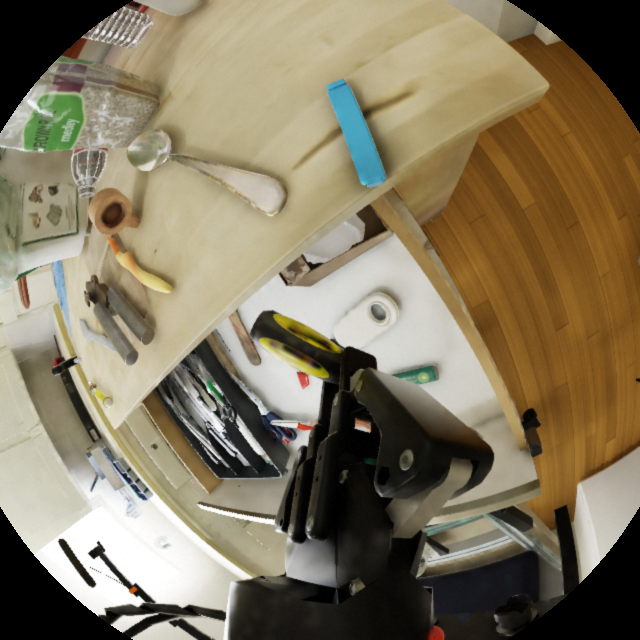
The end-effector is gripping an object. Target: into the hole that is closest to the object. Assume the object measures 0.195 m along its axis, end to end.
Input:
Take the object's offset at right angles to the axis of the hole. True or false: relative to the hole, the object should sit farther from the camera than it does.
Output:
False
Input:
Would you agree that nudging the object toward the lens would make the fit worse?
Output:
No
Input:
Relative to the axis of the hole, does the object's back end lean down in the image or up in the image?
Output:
up
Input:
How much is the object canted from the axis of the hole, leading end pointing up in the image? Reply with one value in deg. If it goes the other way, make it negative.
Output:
-10
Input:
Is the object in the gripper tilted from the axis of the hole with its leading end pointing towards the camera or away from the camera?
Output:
towards
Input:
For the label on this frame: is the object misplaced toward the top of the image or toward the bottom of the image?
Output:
Top
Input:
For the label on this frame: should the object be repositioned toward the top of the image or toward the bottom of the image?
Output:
Bottom
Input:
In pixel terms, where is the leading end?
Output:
(255, 322)
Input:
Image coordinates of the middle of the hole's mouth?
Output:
(113, 215)
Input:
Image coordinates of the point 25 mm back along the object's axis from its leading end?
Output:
(290, 341)
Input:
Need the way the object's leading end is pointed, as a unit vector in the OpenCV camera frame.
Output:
[-0.88, -0.48, -0.02]
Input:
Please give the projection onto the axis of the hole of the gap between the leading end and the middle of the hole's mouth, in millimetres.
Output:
180.0
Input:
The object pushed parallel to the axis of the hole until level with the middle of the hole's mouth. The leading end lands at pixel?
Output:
(132, 212)
